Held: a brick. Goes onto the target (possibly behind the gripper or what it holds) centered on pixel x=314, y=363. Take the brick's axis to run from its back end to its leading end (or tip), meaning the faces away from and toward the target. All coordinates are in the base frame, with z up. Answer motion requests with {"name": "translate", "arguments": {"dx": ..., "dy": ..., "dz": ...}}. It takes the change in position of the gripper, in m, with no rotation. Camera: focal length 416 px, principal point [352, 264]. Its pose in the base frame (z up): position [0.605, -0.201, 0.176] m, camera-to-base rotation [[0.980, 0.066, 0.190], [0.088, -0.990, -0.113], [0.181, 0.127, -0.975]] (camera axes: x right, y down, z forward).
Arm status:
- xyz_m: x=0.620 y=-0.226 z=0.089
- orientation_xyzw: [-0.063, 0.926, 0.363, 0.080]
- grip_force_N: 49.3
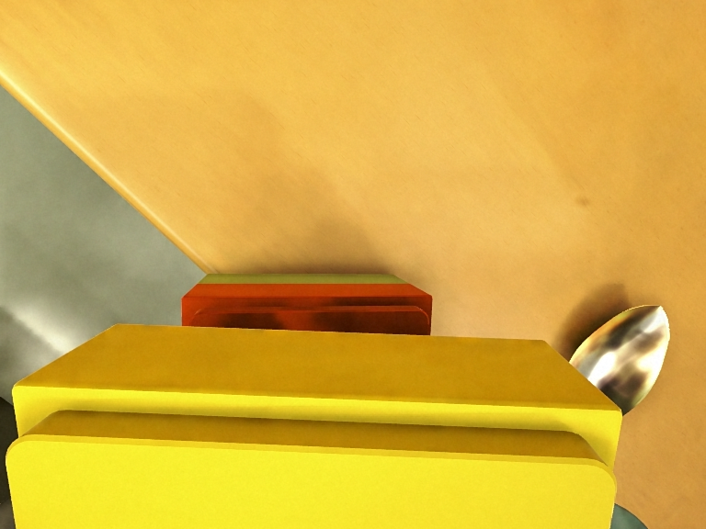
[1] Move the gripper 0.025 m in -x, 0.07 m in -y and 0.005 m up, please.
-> {"name": "translate", "arguments": {"dx": -0.025, "dy": -0.070, "dz": 0.005}}
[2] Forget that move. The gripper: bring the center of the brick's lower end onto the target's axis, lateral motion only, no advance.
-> {"name": "translate", "arguments": {"dx": 0.002, "dy": -0.004, "dz": 0.000}}
